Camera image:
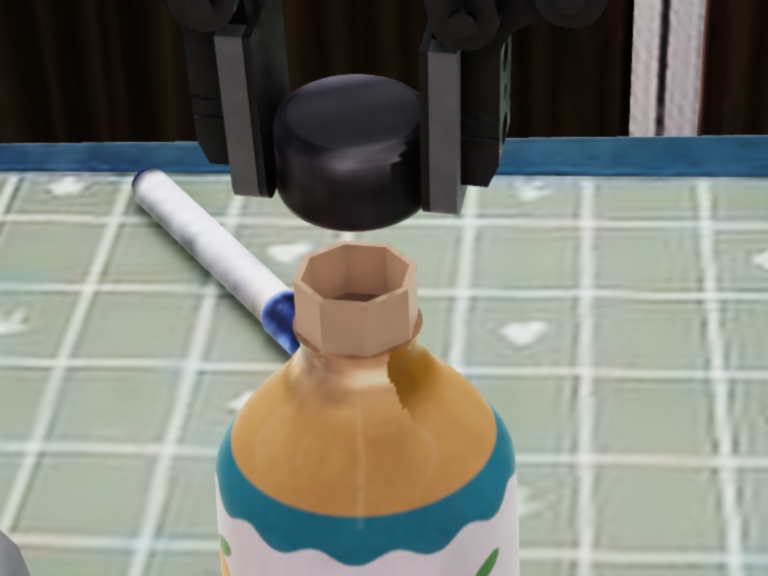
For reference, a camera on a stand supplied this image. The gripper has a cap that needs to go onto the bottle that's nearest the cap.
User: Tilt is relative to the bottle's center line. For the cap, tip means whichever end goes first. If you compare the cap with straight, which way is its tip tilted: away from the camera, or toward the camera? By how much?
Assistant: Away from the camera, 4 degrees

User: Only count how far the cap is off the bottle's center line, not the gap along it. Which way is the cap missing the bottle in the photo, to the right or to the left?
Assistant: It's missing it to the right.

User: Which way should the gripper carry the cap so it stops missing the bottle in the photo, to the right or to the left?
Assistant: It should carry it to the left.

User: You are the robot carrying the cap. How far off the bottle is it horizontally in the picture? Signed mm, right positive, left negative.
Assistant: +1.2 mm

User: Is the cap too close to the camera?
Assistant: Yes.

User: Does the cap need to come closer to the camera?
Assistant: No.
